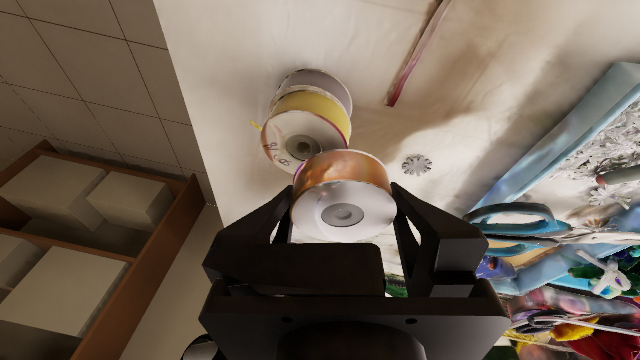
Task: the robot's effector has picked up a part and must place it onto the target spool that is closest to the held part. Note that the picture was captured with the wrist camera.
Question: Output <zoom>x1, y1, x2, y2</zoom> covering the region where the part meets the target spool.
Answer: <zoom>170, 20, 500, 350</zoom>
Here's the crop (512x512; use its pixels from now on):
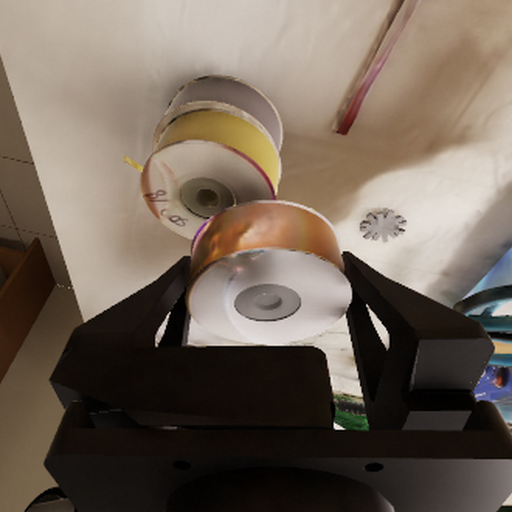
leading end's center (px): (264, 256)
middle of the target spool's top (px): (207, 199)
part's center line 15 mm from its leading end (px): (266, 281)
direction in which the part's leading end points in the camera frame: [0.01, -0.74, 0.67]
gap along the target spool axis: 26 mm
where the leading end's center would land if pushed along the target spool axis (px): (270, 217)

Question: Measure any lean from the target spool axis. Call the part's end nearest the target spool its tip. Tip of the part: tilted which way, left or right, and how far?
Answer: 9° to the left

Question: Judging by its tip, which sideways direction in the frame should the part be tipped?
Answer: Right

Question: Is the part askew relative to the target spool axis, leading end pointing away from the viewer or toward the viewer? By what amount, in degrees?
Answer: 3° away

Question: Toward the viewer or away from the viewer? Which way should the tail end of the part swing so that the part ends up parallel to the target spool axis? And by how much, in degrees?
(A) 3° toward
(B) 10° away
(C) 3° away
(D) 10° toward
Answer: C

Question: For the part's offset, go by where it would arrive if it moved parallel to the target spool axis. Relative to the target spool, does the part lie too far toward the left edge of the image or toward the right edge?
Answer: It lies too far toward the right edge.

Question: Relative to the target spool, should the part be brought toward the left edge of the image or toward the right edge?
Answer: It should be brought toward the left edge.
